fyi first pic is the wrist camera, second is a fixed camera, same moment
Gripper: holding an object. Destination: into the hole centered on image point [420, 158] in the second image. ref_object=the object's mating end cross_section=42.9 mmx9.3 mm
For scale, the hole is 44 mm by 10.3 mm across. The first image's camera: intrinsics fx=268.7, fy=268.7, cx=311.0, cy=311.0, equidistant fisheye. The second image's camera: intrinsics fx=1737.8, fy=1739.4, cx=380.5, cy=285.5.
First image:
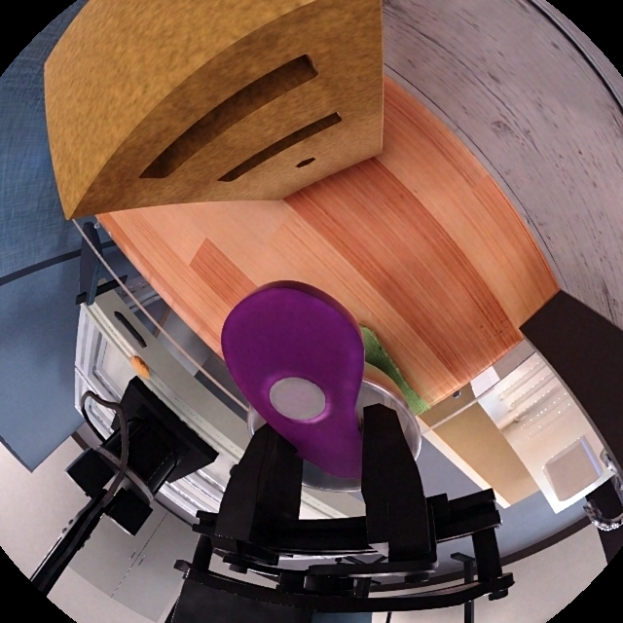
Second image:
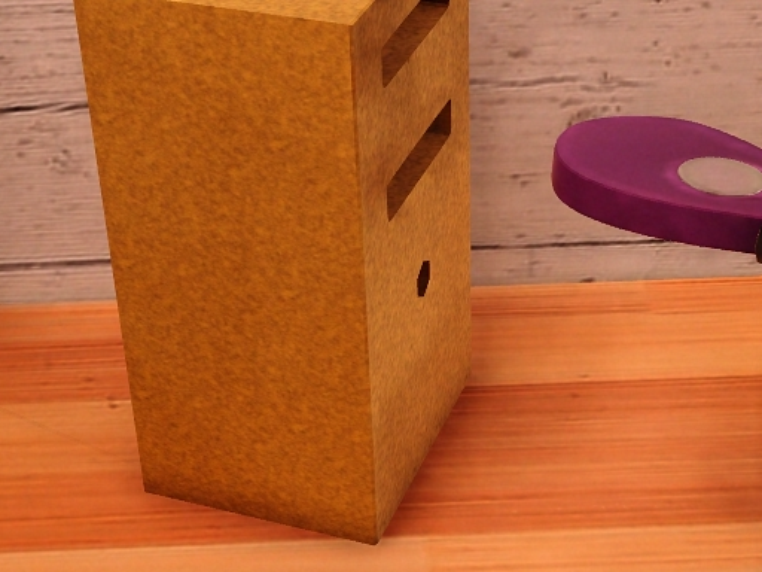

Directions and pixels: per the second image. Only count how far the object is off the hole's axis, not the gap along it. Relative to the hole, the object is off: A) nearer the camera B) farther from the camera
A

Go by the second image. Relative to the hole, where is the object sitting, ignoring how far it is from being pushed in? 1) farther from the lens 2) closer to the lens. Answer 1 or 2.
2

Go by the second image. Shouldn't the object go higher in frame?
No

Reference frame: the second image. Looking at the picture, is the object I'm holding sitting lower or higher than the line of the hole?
higher

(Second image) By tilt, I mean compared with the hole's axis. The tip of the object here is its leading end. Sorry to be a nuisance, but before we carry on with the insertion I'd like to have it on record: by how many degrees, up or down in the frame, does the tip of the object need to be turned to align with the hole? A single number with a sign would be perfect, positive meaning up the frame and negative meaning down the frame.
-3°
